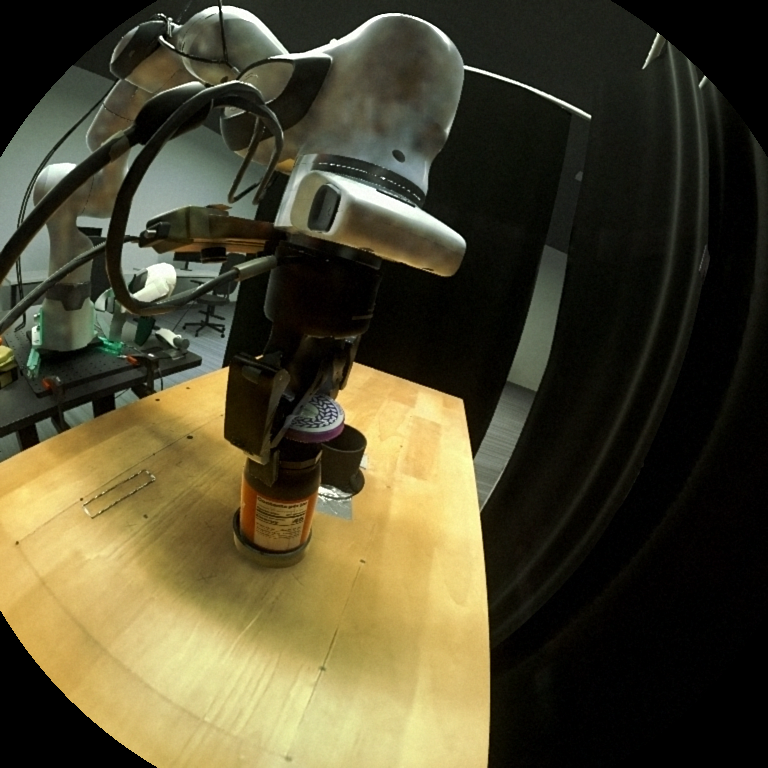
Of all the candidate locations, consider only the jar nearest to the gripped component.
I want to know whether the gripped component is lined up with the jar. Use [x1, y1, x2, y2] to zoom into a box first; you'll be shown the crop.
[240, 370, 400, 530]
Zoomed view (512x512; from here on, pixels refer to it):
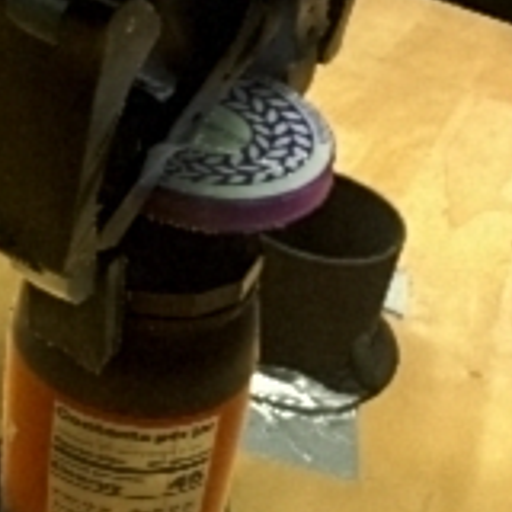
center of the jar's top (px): x=152, y=225
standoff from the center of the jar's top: 29 mm
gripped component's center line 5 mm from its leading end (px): x=203, y=129
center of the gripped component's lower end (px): x=200, y=146
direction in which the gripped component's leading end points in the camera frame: [-0.30, 0.87, 0.39]
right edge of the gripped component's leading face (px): x=332, y=172
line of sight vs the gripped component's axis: 57°

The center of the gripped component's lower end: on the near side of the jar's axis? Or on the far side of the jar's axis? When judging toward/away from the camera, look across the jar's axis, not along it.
near side

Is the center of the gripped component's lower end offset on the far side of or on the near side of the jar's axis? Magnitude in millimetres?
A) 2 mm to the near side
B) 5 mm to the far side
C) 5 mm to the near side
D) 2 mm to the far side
C
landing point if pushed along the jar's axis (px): x=181, y=243

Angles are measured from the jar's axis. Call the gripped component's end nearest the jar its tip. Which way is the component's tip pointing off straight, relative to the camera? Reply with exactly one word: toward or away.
away

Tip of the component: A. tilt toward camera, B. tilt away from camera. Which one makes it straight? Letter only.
A
